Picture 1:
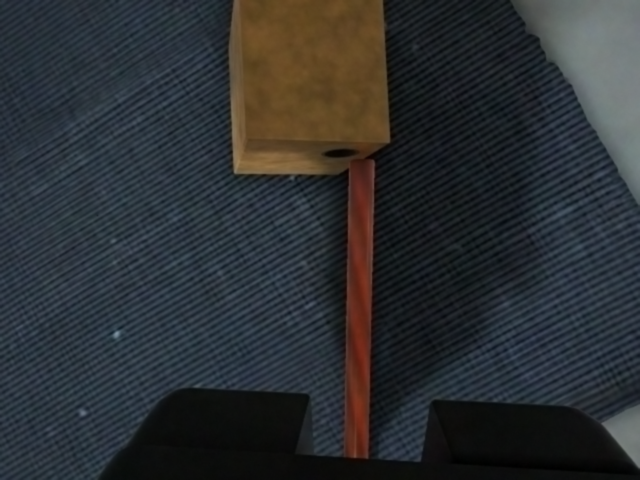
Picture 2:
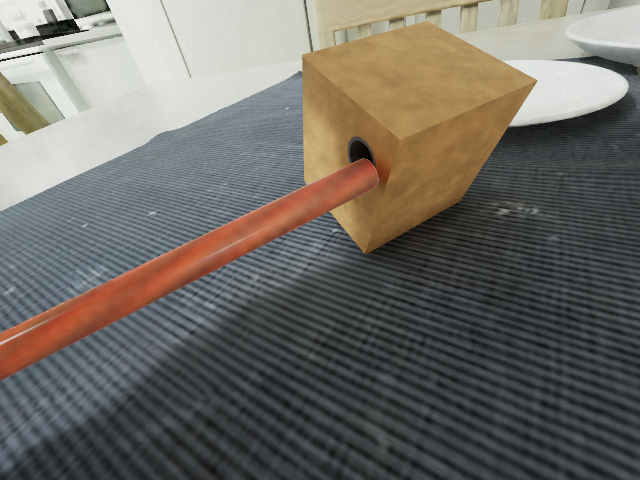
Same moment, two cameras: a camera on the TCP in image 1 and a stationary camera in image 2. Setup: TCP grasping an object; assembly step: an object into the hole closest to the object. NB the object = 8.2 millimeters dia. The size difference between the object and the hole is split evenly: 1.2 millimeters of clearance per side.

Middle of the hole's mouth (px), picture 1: [340, 153]
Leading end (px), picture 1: [361, 160]
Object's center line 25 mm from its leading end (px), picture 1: [360, 236]
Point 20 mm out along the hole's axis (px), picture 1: [343, 213]
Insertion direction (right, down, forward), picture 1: [-0.05, -1.00, 0.03]
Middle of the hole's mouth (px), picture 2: [361, 159]
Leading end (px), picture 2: [369, 172]
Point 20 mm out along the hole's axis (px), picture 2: [298, 186]
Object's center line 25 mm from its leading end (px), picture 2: [283, 215]
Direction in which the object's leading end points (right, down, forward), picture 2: [0.86, -0.46, 0.22]
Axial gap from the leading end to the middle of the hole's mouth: 3 mm
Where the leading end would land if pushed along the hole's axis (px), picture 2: [377, 169]
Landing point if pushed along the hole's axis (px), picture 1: [361, 152]
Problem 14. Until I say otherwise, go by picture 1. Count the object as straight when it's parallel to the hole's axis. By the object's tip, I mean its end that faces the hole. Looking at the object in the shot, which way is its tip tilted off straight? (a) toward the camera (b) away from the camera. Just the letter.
a
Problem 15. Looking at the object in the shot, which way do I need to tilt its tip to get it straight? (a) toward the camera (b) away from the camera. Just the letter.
b
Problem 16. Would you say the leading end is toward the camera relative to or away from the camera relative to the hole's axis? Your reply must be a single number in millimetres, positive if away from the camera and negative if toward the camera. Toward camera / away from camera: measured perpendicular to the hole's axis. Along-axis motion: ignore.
1
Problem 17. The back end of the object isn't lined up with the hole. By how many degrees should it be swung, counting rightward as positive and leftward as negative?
+4°
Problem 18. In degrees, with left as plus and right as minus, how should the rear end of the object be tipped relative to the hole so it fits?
-4°
